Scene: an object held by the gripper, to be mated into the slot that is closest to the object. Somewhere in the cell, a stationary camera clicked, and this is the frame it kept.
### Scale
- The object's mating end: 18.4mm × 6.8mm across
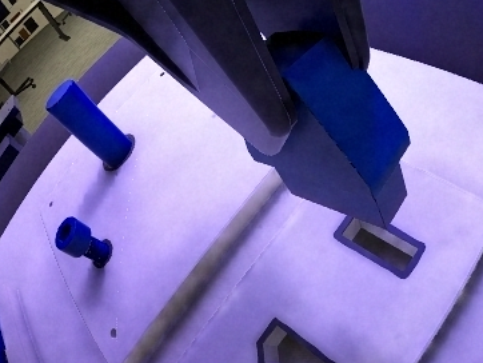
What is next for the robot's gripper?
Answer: Tilt the object's tail end 4° to the right and 12° nearer to the camera, pivoting on its lower end. Turn it 5° clockwise, as seen from its tail end. Move the object 3.6 mm to the right and 4.1 mm further from the camera. Then slide it straight in.
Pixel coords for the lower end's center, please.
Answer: (345, 194)
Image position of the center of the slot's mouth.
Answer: (379, 241)
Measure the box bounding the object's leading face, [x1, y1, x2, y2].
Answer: [291, 166, 408, 230]
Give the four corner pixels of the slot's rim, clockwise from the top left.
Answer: (356, 212), (419, 247), (403, 272), (340, 234)
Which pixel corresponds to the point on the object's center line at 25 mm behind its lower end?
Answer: (279, 52)
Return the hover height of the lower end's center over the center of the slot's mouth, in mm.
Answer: 34.8 mm
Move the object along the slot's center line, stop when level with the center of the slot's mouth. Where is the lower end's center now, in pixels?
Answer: (369, 259)
